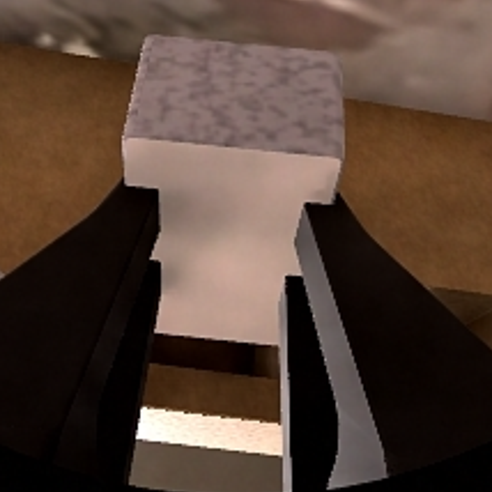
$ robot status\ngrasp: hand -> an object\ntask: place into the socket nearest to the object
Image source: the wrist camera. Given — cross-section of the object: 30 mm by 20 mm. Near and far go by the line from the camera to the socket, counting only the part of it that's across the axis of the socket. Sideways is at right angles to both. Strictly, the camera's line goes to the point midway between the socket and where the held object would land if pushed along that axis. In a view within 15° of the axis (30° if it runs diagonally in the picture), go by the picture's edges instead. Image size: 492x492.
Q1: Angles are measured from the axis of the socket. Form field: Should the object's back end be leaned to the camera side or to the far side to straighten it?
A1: The back end should be leaned 8° to the camera side.
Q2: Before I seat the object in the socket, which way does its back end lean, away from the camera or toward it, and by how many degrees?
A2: Away from the camera, by 8 degrees.
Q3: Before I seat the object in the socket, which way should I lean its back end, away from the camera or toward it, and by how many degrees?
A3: Toward the camera, by 8 degrees.
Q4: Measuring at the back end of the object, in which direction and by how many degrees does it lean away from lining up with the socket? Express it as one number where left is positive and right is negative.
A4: +12°
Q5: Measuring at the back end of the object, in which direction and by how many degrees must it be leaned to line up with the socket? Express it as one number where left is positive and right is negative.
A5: -12°
